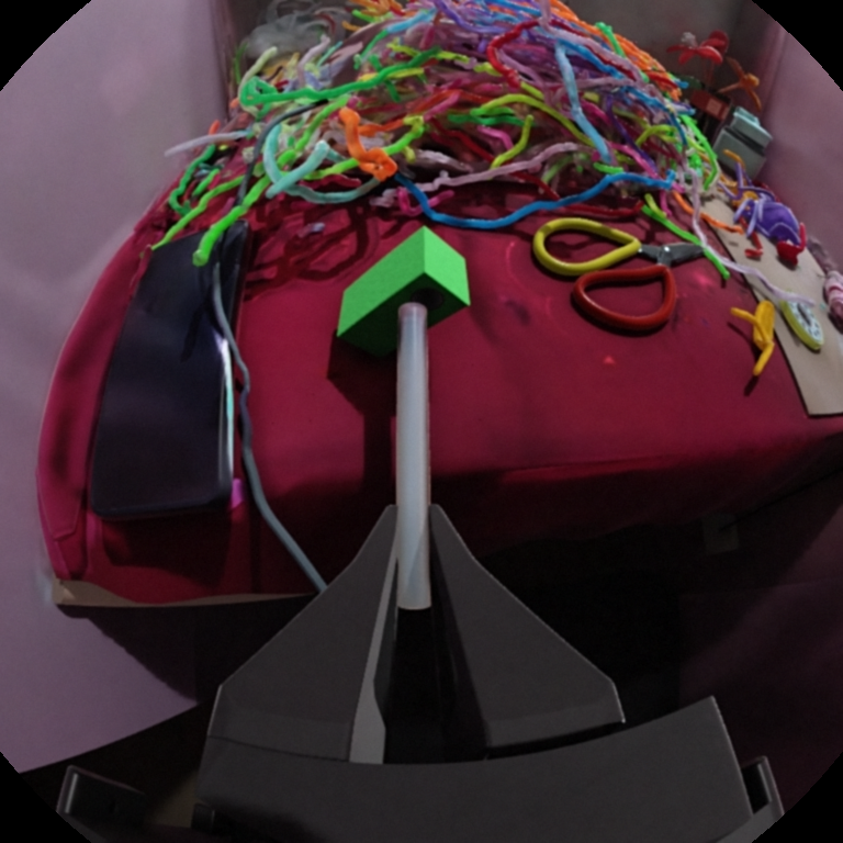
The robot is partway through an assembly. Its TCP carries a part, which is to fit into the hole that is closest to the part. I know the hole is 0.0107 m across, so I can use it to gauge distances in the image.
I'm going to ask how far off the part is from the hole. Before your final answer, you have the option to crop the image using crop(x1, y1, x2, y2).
crop(350, 260, 520, 430)
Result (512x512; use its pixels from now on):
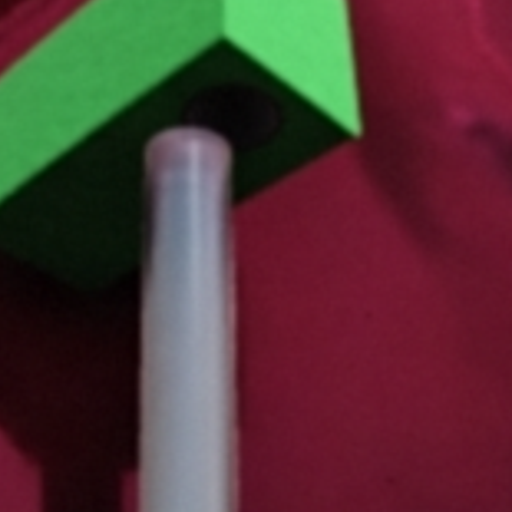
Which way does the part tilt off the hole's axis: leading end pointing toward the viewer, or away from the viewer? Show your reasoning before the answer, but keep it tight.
If it were straight, the part would be seen about 49° from end-on
It's seen about 55° from end-on
Its back end leans 55 - 49 = 6° away from the viewer, so its leading end points toward the viewer
=> Toward
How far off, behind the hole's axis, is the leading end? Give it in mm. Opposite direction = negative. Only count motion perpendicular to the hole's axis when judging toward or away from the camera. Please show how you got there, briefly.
Leading end at (187, 151), hole at (231, 119)
Gap along the axis ≈ 3.8 mm
Pushed straight in, it lands at (188, 128)
Its miss has a component of 9.5 px away from the viewer
Scale that way ≈ 5.57 px/mm
Offset = 9.5 / 5.57 = 1.7 mm
=> 1.7
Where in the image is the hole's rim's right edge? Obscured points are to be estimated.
(277, 119)
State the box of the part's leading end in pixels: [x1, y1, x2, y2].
[145, 127, 230, 174]
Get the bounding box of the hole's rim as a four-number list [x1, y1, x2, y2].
[187, 88, 276, 148]
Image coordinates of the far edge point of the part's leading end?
(188, 174)
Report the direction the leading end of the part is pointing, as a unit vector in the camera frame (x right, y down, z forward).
[-0.01, -0.95, 0.30]
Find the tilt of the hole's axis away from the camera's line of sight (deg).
47°
